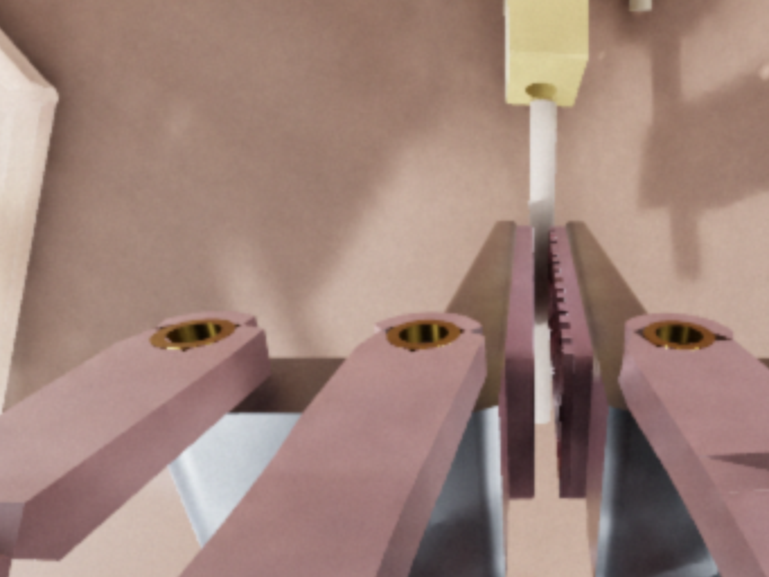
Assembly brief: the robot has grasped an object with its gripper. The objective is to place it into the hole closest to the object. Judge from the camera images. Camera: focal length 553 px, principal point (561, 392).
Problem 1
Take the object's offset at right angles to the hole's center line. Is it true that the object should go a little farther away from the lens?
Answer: No

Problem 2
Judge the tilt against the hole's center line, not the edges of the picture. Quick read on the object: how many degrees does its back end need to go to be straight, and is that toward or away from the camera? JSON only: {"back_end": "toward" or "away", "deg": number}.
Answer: {"back_end": "toward", "deg": 13}

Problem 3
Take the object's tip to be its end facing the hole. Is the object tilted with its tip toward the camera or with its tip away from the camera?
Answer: It's tilted 13° with its tip toward the camera.

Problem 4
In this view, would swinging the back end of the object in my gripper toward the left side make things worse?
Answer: Yes

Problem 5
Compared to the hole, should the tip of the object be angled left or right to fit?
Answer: Left.

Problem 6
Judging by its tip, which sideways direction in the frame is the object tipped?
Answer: Right
